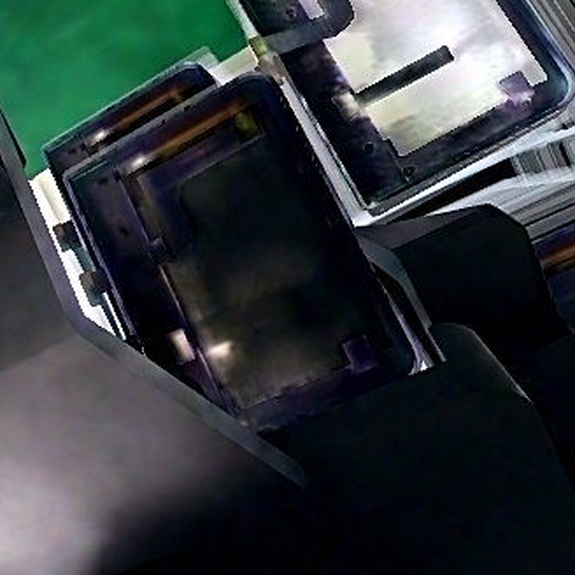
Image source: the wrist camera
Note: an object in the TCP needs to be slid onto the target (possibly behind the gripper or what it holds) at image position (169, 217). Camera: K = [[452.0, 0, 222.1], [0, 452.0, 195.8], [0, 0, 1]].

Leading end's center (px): [234, 264]
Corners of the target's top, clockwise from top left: [39, 149], [197, 52], [323, 298], [140, 381]
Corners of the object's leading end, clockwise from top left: [60, 174], [274, 48], [451, 377], [194, 477]
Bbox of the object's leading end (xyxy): [60, 48, 451, 477]
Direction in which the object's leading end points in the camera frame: [0.24, 0.03, 0.97]
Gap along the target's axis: 26.3 mm
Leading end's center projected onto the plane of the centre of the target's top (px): [247, 257]
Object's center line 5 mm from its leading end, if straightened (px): [231, 266]

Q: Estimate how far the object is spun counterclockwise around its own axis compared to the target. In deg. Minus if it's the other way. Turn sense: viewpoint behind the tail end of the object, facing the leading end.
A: -0.1

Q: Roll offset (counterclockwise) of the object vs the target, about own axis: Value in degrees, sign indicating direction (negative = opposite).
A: -0.1

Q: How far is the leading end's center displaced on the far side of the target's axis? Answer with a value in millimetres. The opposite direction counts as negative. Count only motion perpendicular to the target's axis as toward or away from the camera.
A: -32.1

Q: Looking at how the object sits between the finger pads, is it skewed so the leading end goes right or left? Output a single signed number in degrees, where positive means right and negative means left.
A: 0.1
